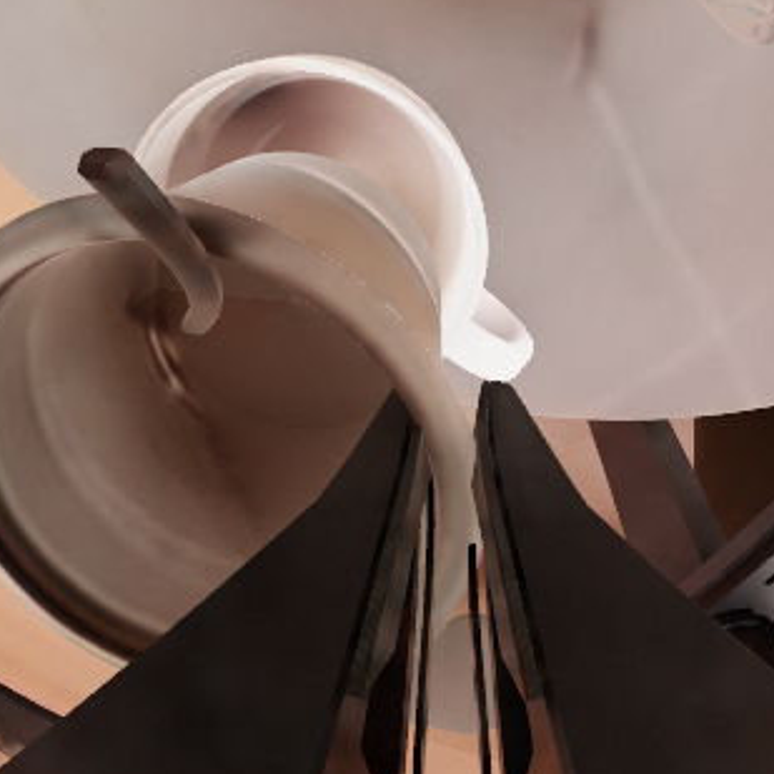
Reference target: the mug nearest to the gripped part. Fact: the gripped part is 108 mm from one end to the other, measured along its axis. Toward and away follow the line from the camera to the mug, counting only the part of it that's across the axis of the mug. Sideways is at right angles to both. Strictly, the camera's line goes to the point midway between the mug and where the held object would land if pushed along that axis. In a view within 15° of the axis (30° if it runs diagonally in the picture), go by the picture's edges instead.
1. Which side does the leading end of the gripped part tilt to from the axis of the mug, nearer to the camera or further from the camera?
Further
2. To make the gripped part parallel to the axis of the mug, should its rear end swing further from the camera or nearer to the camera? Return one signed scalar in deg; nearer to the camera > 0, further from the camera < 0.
-6
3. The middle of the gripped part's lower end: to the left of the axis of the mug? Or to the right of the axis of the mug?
Right
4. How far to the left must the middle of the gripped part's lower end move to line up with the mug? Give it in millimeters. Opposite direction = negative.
3.9
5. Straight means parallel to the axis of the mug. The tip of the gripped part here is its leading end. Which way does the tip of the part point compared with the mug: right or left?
Right
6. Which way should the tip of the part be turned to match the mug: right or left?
Left
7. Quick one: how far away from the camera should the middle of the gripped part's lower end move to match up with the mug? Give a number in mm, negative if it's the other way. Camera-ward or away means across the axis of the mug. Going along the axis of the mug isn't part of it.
-1.7
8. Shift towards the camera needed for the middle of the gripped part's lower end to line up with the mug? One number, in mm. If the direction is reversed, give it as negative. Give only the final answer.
1.7
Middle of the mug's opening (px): (295, 252)
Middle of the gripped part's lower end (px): (292, 299)
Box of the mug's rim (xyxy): [126, 71, 475, 403]
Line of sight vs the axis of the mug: 25°
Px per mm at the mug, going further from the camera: 3.4
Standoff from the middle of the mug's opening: 21.8 mm
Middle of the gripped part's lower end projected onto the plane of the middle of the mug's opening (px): (306, 263)
